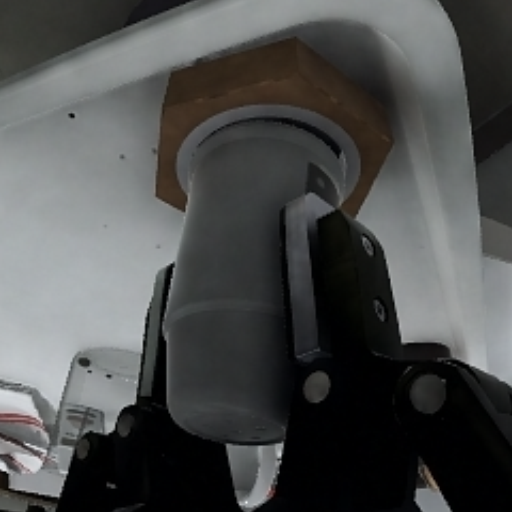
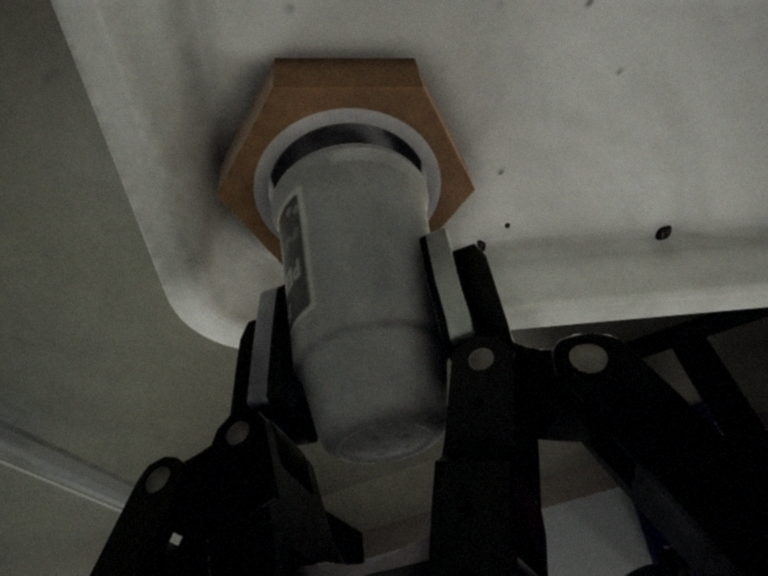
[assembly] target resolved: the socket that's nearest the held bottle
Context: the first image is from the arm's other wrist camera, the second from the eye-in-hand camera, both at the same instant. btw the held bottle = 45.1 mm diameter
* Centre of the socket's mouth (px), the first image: [268, 174]
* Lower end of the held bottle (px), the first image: [266, 182]
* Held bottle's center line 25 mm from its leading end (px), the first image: [258, 249]
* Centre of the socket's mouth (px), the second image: [348, 193]
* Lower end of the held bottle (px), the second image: [350, 204]
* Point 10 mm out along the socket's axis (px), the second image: [350, 215]
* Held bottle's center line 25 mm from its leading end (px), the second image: [360, 271]
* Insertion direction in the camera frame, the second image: [-0.10, -0.72, 0.69]
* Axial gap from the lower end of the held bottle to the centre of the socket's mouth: 3.7 mm
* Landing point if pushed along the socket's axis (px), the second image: [349, 196]
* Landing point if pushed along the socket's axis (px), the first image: [266, 172]
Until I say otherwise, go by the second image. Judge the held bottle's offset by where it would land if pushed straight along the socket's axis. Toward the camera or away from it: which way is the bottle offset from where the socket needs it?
Away
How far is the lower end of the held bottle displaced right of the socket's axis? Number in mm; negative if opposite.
0.2
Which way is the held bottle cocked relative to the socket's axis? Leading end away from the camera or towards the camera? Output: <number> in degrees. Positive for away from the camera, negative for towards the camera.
-7
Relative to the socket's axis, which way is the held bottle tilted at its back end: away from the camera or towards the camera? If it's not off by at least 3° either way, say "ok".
Away
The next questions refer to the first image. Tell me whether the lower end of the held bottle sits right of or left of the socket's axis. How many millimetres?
0.6 mm left
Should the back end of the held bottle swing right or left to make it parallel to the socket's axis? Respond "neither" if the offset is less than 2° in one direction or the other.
Right
